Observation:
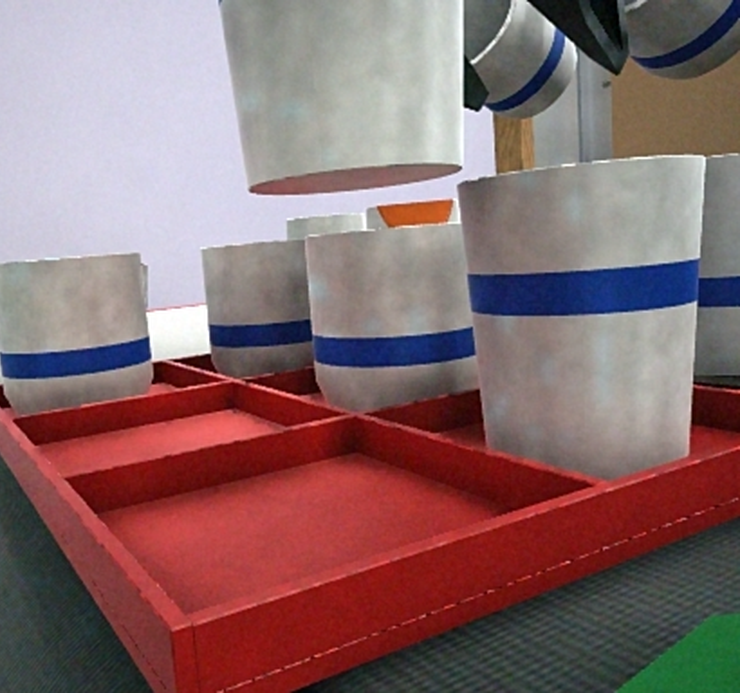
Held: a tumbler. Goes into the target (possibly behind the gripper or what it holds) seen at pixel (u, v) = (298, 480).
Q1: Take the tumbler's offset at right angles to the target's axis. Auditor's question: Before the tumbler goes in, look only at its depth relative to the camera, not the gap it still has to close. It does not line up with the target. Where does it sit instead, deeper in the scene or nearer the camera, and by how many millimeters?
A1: Deeper in the scene, 18.5 mm
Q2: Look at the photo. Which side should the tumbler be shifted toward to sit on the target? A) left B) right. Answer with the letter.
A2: A
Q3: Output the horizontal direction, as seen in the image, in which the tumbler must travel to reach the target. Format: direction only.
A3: left
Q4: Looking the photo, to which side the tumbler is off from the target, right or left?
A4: Right
